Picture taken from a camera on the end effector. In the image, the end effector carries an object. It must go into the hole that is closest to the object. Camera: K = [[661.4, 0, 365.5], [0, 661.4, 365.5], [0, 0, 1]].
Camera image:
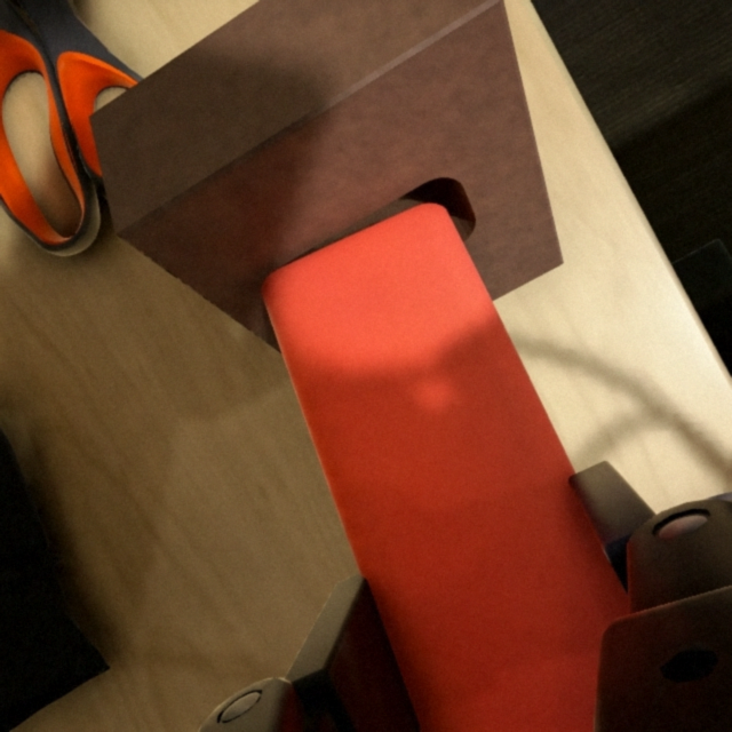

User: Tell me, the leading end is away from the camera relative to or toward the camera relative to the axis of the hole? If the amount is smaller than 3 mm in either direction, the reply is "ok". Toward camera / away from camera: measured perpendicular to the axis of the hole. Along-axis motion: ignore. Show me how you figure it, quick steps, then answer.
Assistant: Leading end at (358, 263), hole at (371, 257)
Gap along the axis ≈ 1.7 mm
Pushed straight in, it lands at (356, 257)
Its miss has a component of 6.2 px toward the camera
Scale that way ≈ 2.7 px/mm
Offset = 6.2 / 2.7 = 2.3 mm
So: ok
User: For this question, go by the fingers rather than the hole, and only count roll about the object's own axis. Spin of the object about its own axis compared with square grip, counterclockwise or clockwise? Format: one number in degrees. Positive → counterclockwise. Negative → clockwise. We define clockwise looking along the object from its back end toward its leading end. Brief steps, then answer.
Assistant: Across its leading end, its midline runs from (270, 303) to (449, 222)
Square in the fingers, that would run from (274, 308) to (447, 216)
So it's rolled about 6° clockwise
So: -6
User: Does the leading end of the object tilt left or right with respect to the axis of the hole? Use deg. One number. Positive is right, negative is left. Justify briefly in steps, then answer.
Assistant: Leading end at (358, 263)
50 mm back along its center line: (447, 473)
If it were straight, that would be at (451, 472)
The difference has a component of 4.3 px left
At about 5.55 px/mm, that's 4.3 / 5.55 = 0.8 mm
Its back end leans asin(0.8 / 50) = 1° that way, so its leading end points right
So: 1
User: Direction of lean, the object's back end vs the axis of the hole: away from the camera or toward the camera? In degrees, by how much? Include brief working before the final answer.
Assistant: If it were straight, the object would be seen about 55° from end-on
It's seen about 54° from end-on
Its back end leans 55 - 54 = 1° toward the camera, so its leading end points away from the camera
So: 1 deg toward
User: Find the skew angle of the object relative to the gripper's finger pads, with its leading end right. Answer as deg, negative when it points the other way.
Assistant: 0
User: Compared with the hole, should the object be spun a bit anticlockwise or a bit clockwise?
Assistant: anticlockwise
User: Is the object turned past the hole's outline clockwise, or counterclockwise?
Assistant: clockwise
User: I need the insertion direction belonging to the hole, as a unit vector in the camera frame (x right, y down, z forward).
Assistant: [-0.34, -0.82, 0.45]
